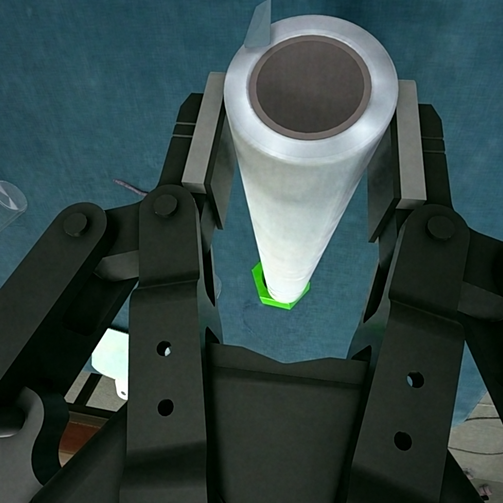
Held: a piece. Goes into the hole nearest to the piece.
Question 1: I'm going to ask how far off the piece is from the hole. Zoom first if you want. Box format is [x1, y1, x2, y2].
[250, 230, 360, 340]
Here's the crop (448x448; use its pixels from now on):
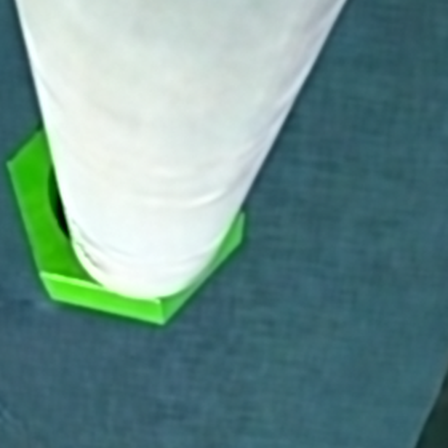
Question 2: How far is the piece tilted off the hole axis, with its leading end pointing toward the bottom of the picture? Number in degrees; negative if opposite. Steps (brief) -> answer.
Leading end at (145, 223)
50 mm back along its center line: (149, 190)
If it were straight, that would be at (138, 172)
The difference has a component of 18.3 px toward the bottom of the picture
At about 4.31 px/mm, that's 18.3 / 4.31 = 4.2 mm
Its rear end leans asin(4.2 / 50) = 5° that way, so its leading end points toward the top of the picture
=> -5
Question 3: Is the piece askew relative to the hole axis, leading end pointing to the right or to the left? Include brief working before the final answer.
Leading end at (145, 223)
50 mm back along its center line: (149, 190)
If it were straight, that would be at (138, 172)
The difference has a component of 10.8 px to the right
At about 4.47 px/mm, that's 10.8 / 4.47 = 2.4 mm
Its rear end leans asin(2.4 / 50) = 3° that way, so its leading end points to the left
=> Left
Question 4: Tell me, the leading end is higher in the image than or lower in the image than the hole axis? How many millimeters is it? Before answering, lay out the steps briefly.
Leading end at (145, 223), hole at (123, 186)
Gap along the axis ≈ 3.8 mm
Pushed straight in, it lands at (145, 226)
Its miss has a component of 40.4 px toward the bottom of the picture
Scale that way ≈ 3.73 px/mm
Offset = 40.4 / 3.73 = 10.8 mm
=> 10.8 mm lower
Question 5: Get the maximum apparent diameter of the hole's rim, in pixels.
153
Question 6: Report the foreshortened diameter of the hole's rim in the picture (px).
147
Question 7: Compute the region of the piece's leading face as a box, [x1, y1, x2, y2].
[70, 149, 221, 298]
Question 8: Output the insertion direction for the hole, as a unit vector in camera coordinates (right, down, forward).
[0.12, 0.32, 0.94]
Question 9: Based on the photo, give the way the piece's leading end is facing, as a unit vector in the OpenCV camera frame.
[0.08, 0.24, 0.97]
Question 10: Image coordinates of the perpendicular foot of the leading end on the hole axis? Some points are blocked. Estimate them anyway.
(123, 183)
